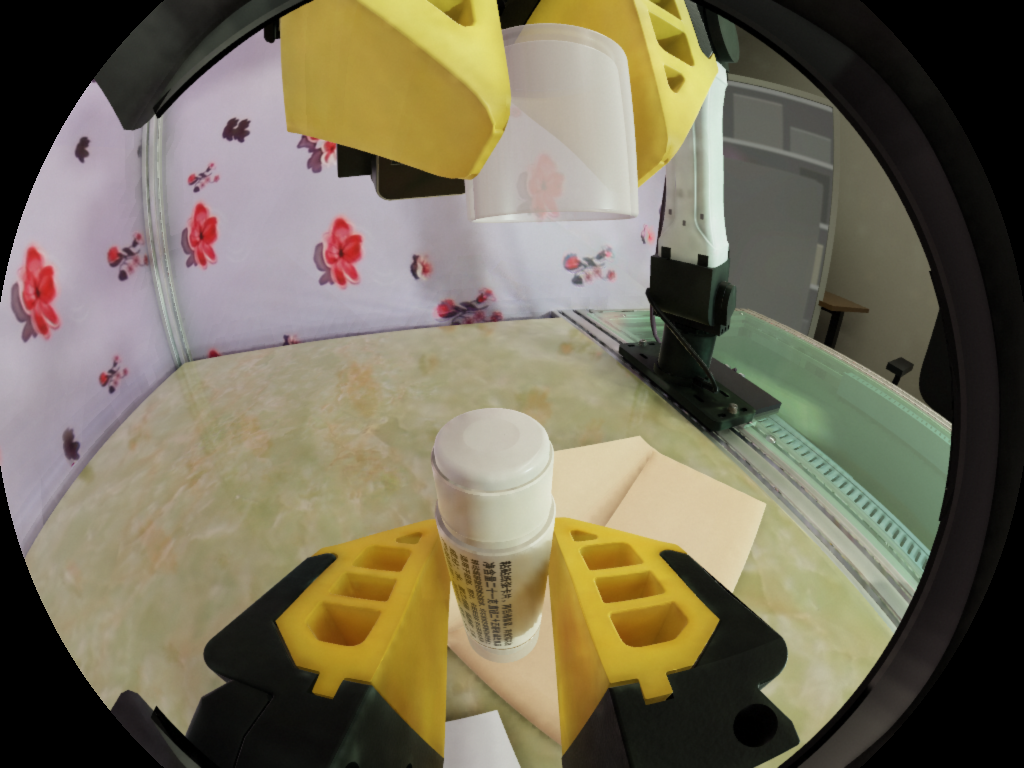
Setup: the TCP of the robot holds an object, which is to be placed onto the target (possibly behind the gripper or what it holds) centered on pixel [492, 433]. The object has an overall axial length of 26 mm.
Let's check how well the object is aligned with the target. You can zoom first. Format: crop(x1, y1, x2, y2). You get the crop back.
crop(200, 0, 810, 610)
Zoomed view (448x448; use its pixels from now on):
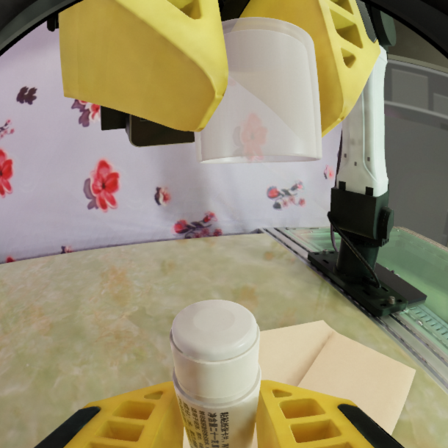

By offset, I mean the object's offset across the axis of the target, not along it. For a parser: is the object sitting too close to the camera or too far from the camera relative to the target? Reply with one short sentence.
It is too far from the camera.

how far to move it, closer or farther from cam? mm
closer, 4.4 mm

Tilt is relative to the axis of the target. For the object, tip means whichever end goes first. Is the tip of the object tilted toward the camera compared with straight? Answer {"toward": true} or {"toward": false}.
{"toward": true}

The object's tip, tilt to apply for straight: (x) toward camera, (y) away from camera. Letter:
y

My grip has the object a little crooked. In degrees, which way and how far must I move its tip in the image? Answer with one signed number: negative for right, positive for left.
4°

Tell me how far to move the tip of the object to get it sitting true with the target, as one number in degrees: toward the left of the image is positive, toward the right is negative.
4°
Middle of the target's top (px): (214, 318)
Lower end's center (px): (259, 159)
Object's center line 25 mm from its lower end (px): (251, 51)
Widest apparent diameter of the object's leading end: 126 px
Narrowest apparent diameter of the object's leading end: 8 px
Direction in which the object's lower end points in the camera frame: [0.06, 0.92, 0.39]
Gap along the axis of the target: 35.8 mm
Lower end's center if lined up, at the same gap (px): (212, 159)
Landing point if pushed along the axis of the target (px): (252, 309)
